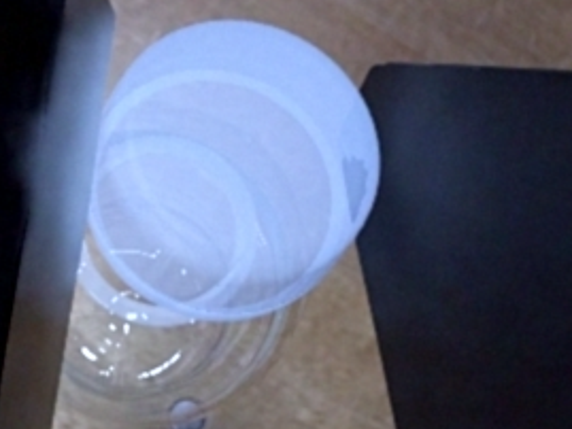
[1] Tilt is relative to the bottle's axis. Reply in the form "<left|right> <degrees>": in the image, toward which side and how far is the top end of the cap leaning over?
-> right 3.4
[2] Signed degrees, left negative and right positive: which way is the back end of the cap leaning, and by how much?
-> +3.4°
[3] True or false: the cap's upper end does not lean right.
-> false
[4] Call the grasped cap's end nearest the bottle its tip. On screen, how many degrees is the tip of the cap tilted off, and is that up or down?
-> 5.1°, down
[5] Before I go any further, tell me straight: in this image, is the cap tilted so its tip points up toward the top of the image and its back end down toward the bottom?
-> No
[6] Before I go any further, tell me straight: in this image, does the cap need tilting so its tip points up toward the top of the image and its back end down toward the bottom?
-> Yes
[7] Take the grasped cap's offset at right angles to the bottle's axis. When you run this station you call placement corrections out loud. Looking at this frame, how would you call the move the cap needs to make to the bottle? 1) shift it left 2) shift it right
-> 1
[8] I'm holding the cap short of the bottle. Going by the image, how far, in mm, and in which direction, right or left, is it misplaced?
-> 3 mm, right
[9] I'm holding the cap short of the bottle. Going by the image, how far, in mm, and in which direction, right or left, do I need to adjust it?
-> 3 mm, left
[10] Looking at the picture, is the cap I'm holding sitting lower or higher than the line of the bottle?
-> lower
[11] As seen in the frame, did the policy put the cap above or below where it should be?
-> Below
